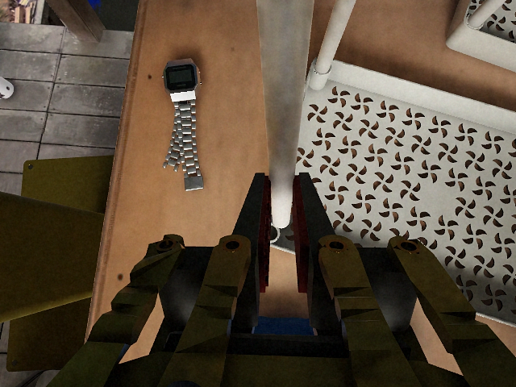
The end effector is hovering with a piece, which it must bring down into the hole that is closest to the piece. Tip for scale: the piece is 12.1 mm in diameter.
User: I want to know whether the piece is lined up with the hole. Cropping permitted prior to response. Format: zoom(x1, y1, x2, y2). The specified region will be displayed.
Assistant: zoom(230, 160, 330, 260)
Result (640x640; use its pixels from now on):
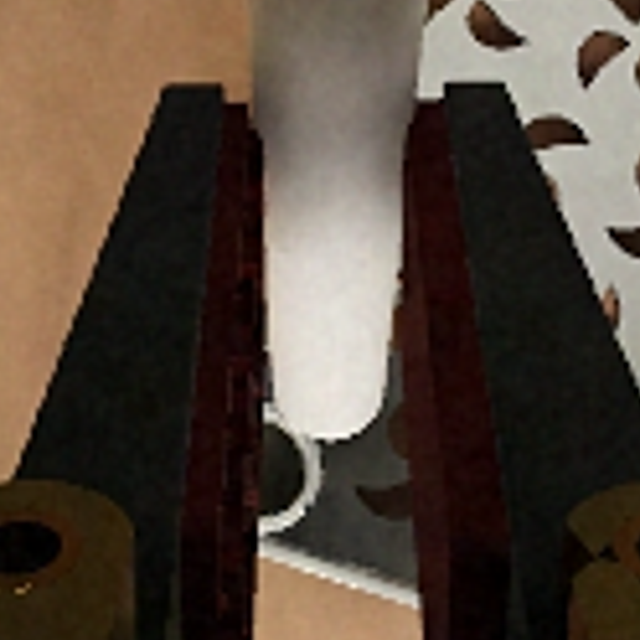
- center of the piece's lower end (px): (328,387)
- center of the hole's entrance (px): (256,465)
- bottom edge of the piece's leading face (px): (329,440)
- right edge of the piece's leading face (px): (383,385)
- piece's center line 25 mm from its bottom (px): (329,311)
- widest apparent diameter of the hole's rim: 104 px
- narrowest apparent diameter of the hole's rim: 101 px
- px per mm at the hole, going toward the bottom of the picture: 8.4
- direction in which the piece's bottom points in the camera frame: [0.07, 0.38, 0.92]
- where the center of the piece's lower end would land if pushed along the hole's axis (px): (315,402)
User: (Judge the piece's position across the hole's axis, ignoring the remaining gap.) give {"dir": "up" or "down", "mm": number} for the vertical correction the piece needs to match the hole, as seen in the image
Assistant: {"dir": "down", "mm": 7.6}
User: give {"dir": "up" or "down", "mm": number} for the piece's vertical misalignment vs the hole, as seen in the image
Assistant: {"dir": "up", "mm": 7.6}
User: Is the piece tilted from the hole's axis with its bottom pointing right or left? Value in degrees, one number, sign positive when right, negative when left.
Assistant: 4
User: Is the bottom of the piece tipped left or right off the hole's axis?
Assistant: right
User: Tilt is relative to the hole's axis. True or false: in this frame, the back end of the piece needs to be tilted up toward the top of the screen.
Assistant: False
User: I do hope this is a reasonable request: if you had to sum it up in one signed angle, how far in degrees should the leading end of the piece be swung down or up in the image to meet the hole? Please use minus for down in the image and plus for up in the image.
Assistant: +12°
